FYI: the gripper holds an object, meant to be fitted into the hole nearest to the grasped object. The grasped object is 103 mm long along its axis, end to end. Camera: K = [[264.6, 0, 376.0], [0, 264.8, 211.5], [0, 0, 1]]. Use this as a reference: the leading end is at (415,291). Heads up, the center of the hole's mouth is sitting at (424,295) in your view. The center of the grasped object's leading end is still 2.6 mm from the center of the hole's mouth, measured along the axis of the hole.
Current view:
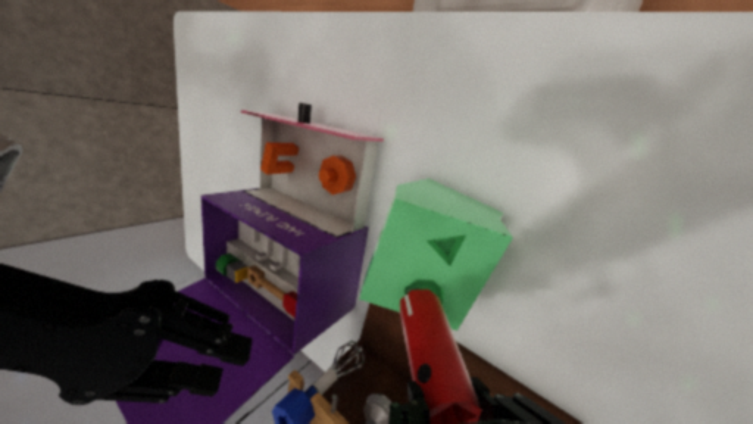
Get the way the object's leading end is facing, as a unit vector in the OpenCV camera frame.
[-0.07, -0.44, 0.89]

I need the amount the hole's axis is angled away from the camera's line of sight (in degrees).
40.1

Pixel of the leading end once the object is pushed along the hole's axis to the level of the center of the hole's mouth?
(415,290)

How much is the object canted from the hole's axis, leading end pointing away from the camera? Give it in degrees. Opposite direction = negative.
-4.7

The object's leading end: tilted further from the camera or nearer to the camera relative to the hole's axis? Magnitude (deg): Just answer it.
4.7° nearer

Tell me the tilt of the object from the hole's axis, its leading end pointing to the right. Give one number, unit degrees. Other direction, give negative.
-10.4

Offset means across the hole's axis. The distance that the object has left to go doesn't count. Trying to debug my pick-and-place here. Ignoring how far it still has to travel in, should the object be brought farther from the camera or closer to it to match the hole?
Farther

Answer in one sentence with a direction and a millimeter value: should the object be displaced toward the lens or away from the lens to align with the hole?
It should be displaced 6.4 mm away from the lens.
